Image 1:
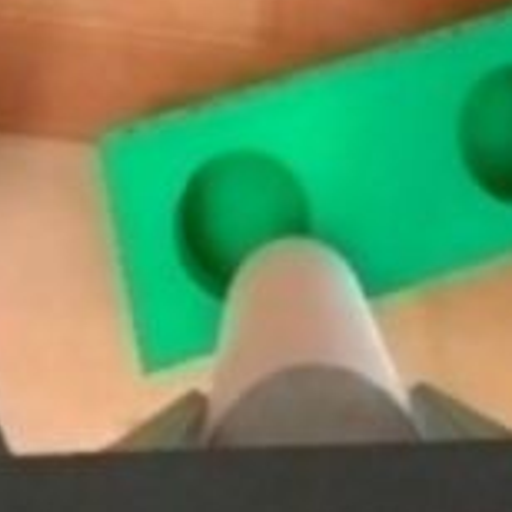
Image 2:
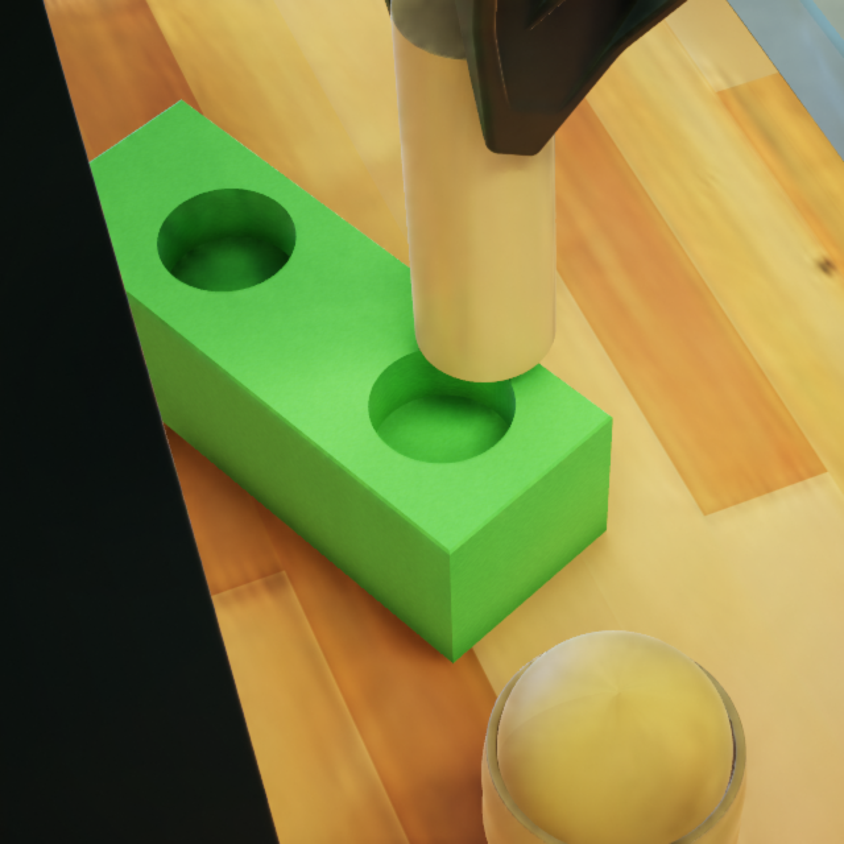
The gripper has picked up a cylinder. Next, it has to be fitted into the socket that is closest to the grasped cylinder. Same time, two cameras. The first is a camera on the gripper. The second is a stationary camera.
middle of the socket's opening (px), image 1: (241, 224)
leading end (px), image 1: (294, 315)
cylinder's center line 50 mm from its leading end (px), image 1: (303, 395)
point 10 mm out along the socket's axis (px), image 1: (240, 232)
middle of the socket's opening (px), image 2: (441, 404)
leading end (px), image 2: (485, 327)
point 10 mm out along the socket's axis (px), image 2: (440, 373)
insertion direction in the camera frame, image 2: [0.03, 0.61, 0.79]
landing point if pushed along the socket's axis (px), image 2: (485, 335)
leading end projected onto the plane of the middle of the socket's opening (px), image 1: (294, 312)
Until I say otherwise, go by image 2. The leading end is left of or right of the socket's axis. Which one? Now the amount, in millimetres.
right, 9.4 mm
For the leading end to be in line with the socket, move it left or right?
left
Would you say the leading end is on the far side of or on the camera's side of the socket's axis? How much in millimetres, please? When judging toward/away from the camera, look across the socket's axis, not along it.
far side, 18.2 mm
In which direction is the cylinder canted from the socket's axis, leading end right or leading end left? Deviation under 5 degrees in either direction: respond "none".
none
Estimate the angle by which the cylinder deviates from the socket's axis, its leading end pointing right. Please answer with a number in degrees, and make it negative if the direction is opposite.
+1
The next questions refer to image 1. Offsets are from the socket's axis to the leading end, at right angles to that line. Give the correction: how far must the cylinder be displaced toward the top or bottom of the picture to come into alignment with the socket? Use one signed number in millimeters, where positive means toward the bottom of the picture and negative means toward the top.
-17.0 mm
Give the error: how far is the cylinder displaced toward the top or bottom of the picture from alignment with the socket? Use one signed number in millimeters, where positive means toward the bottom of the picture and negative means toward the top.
+17.0 mm
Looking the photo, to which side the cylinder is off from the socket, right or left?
Right
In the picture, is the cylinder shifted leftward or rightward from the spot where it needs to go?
It's shifted rightward.
